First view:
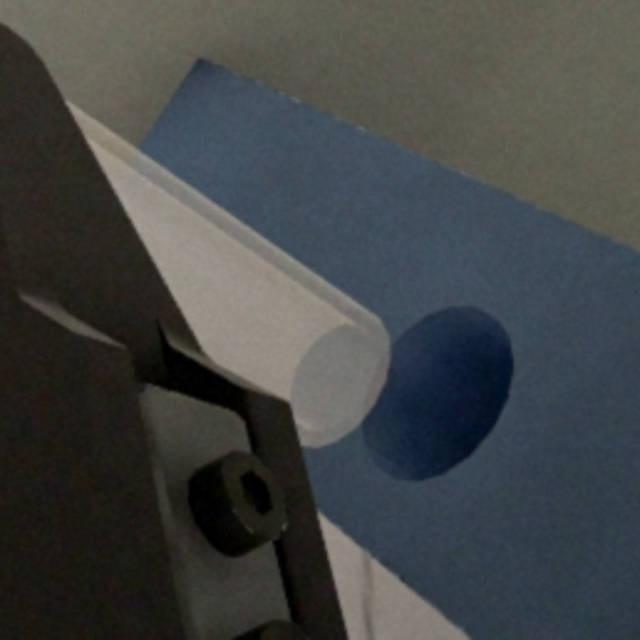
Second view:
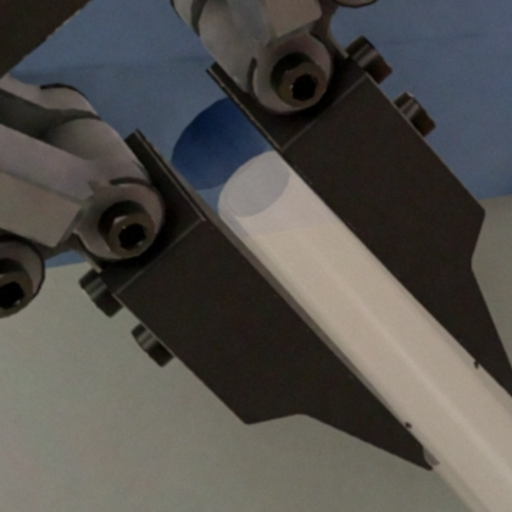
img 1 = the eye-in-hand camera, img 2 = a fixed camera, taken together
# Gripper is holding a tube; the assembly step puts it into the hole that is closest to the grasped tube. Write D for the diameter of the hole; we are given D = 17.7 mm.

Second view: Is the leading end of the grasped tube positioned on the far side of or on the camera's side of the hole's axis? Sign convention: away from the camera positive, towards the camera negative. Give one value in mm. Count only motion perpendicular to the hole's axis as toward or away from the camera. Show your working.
The second view: leading end at [258, 188], hole at [224, 141]
The first view: leading end at [332, 377], hole at [435, 391]
Let g be the gap along the axis, d the offset away from the second view's camera, and s the offset to the right in the second view
s ≈ -0.6 mm
In the second view it looks 7.8 mm out along the axis: 0.81 g + 0.59 d = 7.8
In the first view it looks 4.1 mm across the axis (down is positive): -0.64 d + 0.77 s = 4.1
Solving: g = 14.8 mm, d = -7.1 mm
Final answer: -7.1
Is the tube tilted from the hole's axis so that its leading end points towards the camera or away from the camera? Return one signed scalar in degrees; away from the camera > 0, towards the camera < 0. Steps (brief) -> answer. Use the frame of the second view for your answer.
If it were straight, the tube would be seen about 55° from end-on
It's seen about 54° from end-on
Its back end leans 55 - 54 = 1° towards the camera, so its leading end points away from the camera
Final answer: +1
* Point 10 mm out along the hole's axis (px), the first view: [362, 339]
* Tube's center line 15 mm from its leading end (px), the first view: [209, 294]
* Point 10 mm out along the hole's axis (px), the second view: [262, 185]
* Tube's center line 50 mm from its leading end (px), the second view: [477, 438]
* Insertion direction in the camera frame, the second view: [-0.60, -0.60, 0.53]
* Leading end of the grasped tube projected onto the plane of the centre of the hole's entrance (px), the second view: [201, 120]
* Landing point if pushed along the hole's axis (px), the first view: [446, 456]
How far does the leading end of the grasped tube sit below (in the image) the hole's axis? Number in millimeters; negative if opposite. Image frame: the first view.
+4.2
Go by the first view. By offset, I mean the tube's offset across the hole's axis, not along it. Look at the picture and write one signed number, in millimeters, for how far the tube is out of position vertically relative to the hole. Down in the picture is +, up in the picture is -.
+4.2 mm
